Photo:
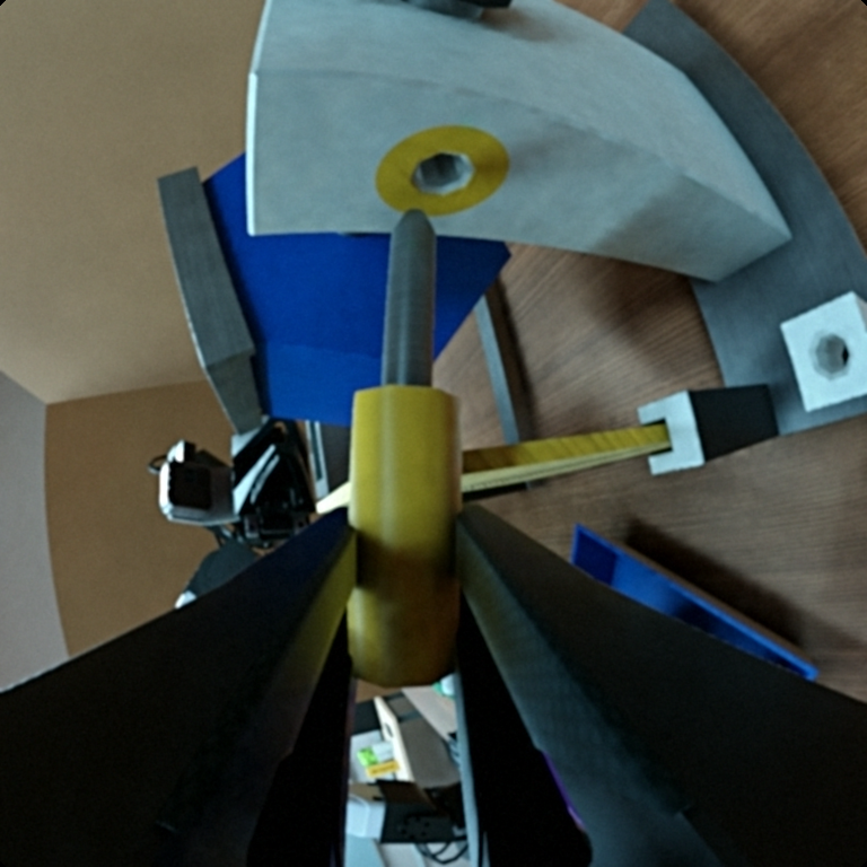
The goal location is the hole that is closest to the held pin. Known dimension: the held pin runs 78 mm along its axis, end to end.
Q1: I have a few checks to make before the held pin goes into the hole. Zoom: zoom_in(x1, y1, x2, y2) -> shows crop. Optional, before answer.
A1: zoom_in(250, 100, 520, 370)
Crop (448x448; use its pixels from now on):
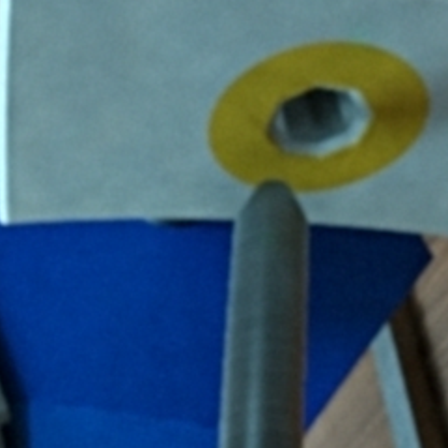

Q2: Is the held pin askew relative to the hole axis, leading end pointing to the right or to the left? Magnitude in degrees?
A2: right, 12°

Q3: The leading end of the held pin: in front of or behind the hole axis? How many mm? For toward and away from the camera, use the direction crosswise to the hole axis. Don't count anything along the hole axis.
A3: behind, 1.9 mm

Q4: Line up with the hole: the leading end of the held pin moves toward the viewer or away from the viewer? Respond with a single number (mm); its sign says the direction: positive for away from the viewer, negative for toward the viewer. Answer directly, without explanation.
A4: -1.9

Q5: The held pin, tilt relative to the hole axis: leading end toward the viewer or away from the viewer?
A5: away

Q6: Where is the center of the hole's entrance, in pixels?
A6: (320, 124)

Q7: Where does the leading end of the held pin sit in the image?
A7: (273, 189)

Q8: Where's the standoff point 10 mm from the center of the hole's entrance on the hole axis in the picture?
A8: (338, 187)

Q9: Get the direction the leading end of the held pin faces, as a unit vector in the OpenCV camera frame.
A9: [0.02, -0.98, 0.17]

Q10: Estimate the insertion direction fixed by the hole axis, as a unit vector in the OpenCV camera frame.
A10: [-0.19, -0.97, 0.16]

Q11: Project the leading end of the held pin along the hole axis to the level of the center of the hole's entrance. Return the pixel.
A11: (264, 149)
